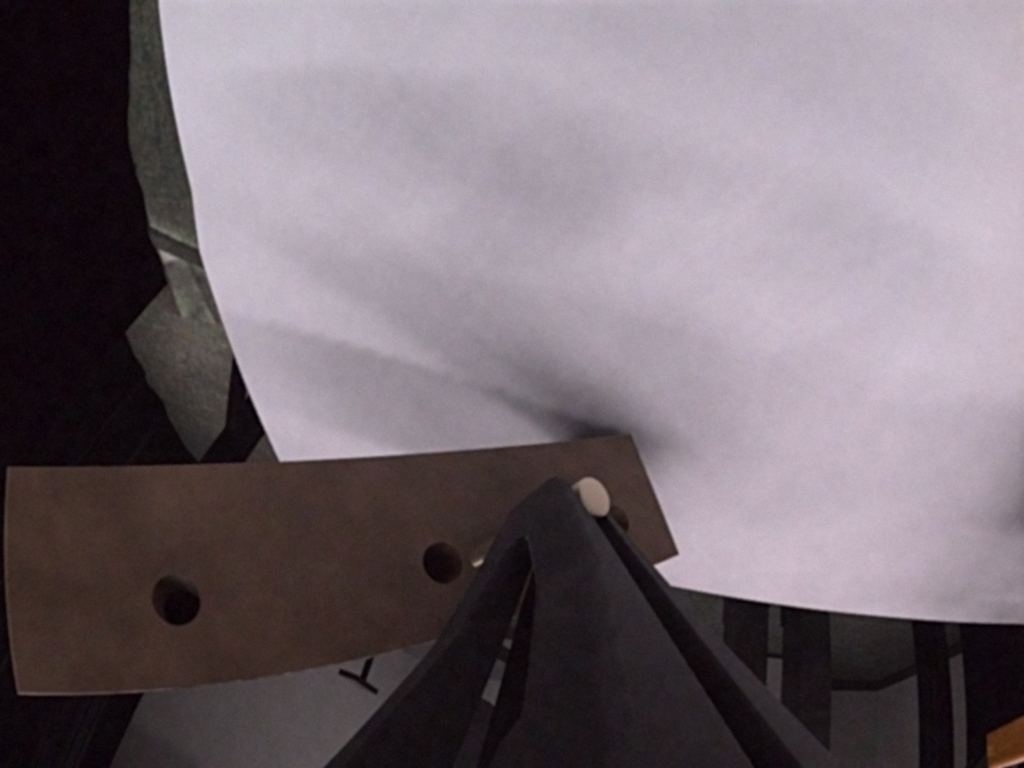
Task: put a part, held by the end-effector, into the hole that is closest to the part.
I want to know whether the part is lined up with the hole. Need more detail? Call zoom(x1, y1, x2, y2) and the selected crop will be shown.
zoom(400, 500, 530, 630)
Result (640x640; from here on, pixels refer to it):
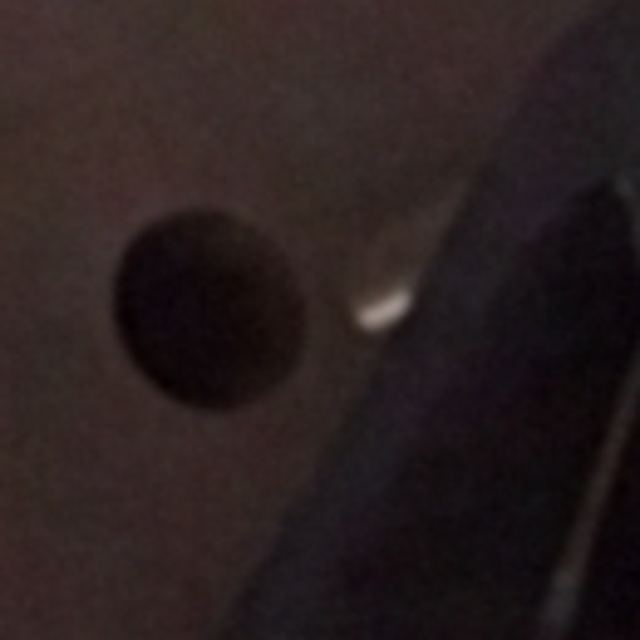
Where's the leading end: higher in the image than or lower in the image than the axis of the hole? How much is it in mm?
Lower, 3.1 mm
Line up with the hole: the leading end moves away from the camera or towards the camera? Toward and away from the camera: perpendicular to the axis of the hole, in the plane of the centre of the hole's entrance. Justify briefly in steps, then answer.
Leading end at (383, 288), hole at (210, 309)
Gap along the axis ≈ 11.7 mm
Pushed straight in, it lands at (281, 338)
Its miss has a component of 48.4 px away from the camera
Scale that way ≈ 16.61 px/mm
Offset = 48.4 / 16.61 = 2.9 mm
So: Towards
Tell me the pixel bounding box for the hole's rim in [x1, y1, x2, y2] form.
[111, 207, 306, 413]
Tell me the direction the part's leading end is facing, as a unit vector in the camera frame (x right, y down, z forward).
[-0.59, 0.53, 0.61]
